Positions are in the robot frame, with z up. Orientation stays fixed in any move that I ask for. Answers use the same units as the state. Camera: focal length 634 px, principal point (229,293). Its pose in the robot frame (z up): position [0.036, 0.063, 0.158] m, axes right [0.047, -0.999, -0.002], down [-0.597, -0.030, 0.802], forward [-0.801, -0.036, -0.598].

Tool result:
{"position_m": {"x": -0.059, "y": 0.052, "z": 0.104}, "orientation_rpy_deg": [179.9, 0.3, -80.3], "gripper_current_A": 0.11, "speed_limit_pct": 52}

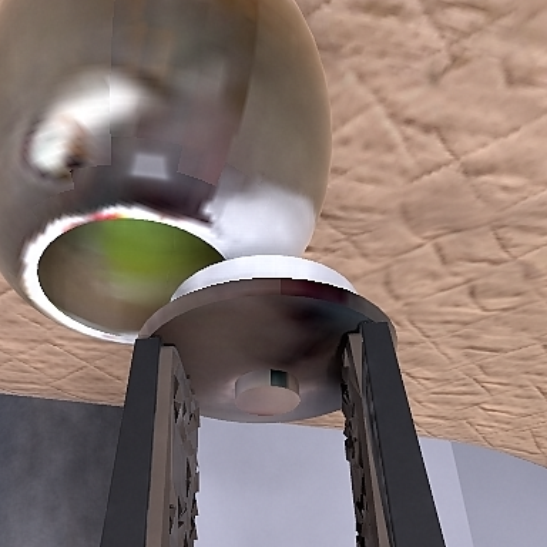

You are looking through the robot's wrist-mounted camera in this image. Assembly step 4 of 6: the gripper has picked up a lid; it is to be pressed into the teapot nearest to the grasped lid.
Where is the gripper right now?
{"x": -0.059, "y": 0.052, "z": 0.104}
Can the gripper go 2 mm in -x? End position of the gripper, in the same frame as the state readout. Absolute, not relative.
{"x": -0.061, "y": 0.052, "z": 0.104}
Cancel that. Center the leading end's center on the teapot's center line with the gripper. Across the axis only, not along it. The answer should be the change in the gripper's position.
{"x": -0.007, "y": 0.025, "z": 0.000}
